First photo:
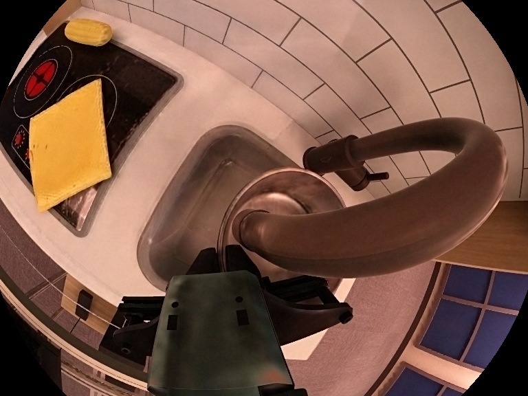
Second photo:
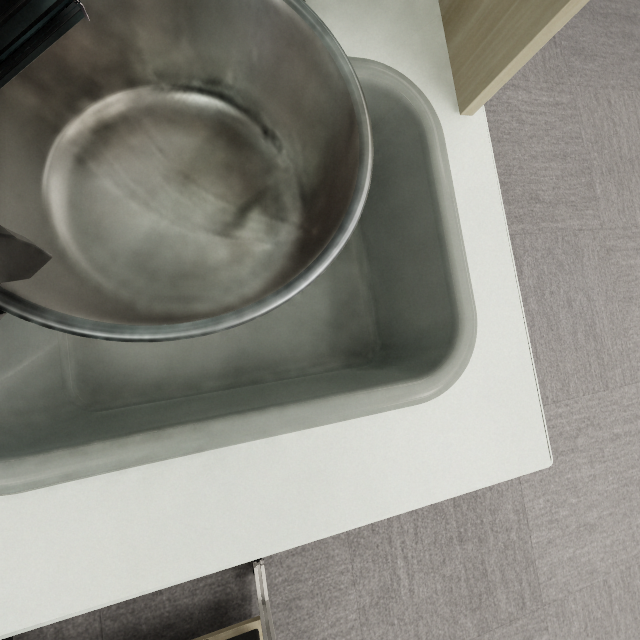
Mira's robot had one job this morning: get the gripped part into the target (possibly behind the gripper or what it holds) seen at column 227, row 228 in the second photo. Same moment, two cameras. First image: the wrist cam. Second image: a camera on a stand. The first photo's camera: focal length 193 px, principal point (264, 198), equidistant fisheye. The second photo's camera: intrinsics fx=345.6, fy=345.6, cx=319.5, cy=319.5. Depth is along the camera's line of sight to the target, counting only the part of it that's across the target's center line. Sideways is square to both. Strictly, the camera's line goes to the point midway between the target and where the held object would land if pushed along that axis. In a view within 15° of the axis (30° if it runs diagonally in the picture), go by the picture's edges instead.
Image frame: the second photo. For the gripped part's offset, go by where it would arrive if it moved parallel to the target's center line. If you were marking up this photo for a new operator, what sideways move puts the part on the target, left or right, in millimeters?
Right, 15.4 mm

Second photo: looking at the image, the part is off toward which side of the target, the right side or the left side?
the left side

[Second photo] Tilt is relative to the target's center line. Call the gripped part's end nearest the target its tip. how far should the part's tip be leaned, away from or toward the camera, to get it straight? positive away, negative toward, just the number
+3°

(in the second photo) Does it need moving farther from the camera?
No.

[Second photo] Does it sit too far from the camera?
Yes.

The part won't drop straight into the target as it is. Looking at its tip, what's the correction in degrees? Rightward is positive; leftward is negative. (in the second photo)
-2°
